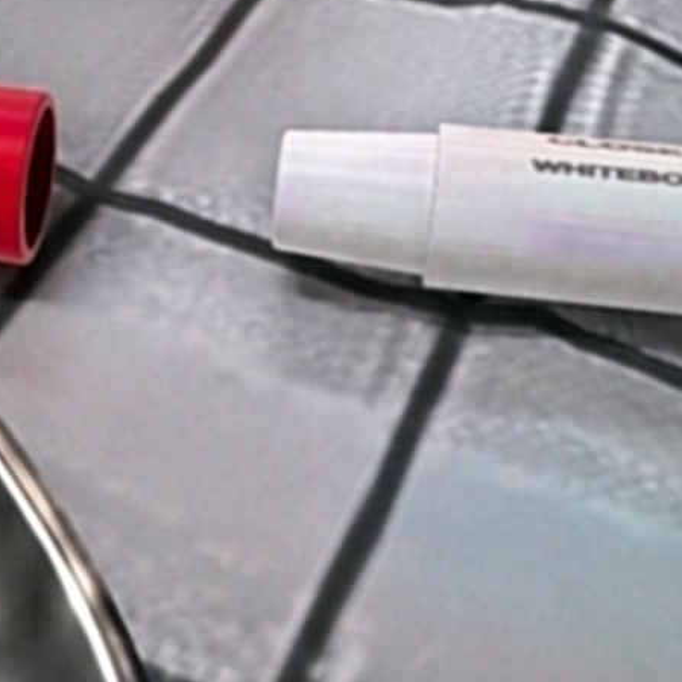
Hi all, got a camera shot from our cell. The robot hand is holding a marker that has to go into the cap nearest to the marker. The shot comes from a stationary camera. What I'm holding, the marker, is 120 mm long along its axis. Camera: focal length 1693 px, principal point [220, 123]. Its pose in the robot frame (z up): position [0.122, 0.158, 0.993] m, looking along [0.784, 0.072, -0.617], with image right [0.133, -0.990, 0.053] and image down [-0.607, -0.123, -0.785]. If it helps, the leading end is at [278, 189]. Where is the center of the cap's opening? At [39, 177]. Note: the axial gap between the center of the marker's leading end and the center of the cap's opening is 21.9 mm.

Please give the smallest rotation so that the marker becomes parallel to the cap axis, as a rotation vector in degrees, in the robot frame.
[3, 0, 1]
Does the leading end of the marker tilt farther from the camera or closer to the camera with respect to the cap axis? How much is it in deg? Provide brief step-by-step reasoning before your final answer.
If it were straight, the marker would be seen about 88° from end-on
It's seen about 86° from end-on
Its tail end leans 88 - 86 = 2° closer to the camera, so its leading end points farther from the camera
Answer: Farther, 2°
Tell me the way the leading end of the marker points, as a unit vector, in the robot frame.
[0.01, 1.00, -0.04]
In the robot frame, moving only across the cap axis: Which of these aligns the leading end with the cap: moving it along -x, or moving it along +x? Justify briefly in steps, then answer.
Move down in the image ≈ 1.8 mm, along [-0.65, 0.00, -0.76]
Move farther from the camera ≈ -2.1 mm, along [0.76, 0.00, -0.65]
x: 1.8 × -0.65 + -2.1 × 0.76 = -2.8 mm
Answer: -x
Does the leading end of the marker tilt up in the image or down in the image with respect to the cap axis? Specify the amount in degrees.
Down, 1°
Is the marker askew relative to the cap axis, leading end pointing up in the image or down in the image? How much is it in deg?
Down, 1°
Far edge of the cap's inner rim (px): [51, 179]
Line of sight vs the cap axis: 80°
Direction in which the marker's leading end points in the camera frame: [-0.99, -0.10, 0.11]
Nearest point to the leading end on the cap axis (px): [275, 208]
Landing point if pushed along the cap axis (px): [46, 159]
